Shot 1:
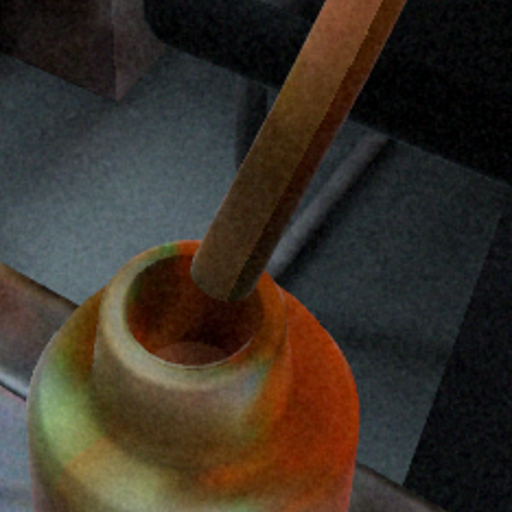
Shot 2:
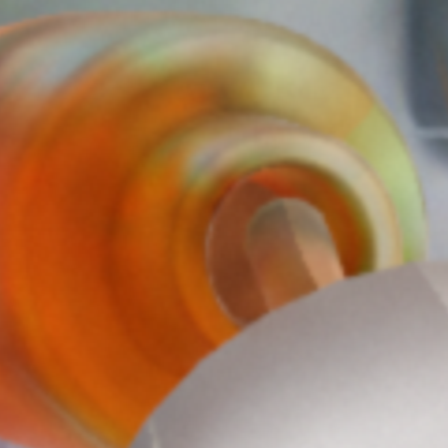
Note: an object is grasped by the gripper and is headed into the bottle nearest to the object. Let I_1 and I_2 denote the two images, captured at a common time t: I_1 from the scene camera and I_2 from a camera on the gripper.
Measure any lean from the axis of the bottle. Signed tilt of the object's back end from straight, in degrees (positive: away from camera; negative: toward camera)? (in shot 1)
+9°
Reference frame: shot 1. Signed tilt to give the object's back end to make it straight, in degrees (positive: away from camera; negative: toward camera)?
-9°
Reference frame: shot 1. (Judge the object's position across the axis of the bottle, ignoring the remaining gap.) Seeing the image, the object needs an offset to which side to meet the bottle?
The left
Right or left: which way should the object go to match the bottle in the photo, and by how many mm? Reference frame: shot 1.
Left, 2.8 mm
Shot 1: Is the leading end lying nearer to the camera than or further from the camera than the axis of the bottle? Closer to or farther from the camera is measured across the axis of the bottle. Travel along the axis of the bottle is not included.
Nearer
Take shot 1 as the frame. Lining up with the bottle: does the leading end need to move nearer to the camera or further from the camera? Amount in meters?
0.0017 m further
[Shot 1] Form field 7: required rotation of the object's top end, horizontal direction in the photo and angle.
Left, 14°
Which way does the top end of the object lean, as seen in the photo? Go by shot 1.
Right
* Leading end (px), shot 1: [220, 282]
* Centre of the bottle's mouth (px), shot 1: [192, 309]
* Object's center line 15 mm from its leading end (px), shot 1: [266, 167]
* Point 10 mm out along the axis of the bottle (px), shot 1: [193, 250]
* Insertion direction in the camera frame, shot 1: [0.12, 0.52, 0.85]
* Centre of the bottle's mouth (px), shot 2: [291, 253]
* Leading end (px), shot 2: [285, 238]
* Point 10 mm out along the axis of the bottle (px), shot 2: [332, 257]
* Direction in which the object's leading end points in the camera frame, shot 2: [-0.05, -0.27, 0.96]
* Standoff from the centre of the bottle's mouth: 0.0070 m
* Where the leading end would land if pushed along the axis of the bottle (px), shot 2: [258, 236]
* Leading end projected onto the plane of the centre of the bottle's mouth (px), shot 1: [218, 322]
